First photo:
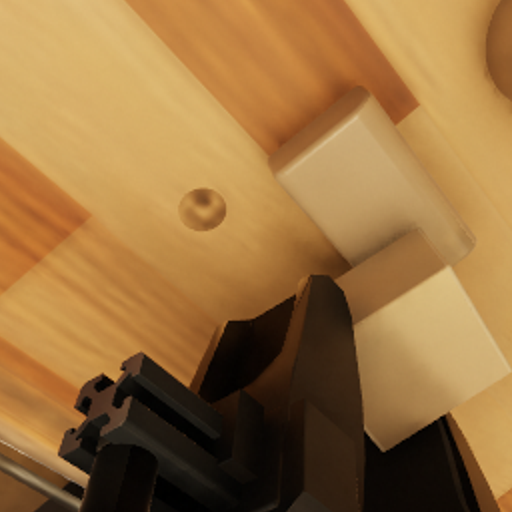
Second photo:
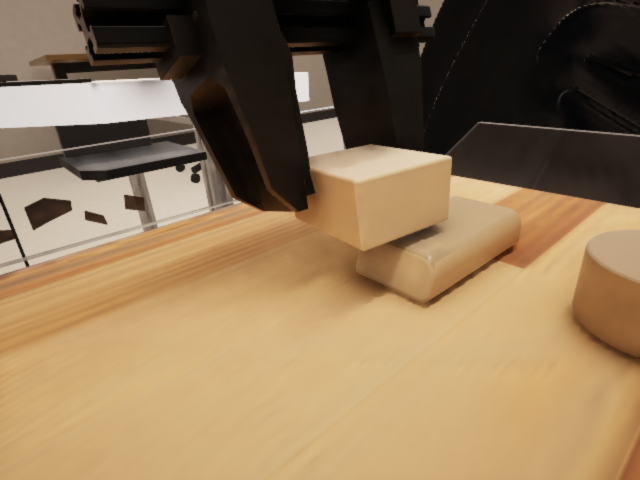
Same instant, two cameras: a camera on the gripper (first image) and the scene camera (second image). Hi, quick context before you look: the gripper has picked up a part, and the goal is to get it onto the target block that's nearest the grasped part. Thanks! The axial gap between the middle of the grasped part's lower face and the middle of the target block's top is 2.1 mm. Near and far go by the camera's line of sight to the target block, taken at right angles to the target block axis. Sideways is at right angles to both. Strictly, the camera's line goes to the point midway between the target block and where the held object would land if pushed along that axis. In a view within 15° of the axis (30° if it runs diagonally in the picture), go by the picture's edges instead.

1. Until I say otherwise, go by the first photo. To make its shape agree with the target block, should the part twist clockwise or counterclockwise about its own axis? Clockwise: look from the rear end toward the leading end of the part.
counterclockwise

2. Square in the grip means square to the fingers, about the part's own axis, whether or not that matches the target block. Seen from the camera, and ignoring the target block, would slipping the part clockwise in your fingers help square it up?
No

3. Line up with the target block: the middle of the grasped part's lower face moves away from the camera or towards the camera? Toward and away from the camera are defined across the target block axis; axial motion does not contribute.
towards
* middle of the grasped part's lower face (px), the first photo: [386, 315]
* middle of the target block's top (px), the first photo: [383, 217]
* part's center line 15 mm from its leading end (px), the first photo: [411, 360]
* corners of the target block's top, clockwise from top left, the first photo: [273, 177], [367, 100], [478, 251], [396, 315]
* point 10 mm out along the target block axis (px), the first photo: [401, 240]
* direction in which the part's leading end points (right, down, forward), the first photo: [-0.25, -0.45, 0.86]
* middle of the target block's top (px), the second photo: [444, 219]
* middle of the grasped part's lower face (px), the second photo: [368, 219]
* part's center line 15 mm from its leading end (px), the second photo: [366, 162]
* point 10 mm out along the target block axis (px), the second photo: [447, 183]
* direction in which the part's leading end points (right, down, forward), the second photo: [0.07, 0.92, 0.40]
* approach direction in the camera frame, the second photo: [0.06, 0.91, 0.42]
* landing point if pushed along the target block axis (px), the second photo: [368, 227]
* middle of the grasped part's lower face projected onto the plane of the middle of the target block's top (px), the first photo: [383, 309]

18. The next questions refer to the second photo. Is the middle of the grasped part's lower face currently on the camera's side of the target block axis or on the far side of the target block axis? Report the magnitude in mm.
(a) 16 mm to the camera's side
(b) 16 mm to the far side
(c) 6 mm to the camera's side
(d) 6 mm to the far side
c

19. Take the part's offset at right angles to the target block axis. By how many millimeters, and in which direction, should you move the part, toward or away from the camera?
6 mm away from the camera

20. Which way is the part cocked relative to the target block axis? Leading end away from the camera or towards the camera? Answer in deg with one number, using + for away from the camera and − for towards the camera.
-1

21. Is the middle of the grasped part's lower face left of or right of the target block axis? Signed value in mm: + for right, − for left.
-20

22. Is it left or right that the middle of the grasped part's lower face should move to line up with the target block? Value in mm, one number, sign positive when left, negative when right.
-20
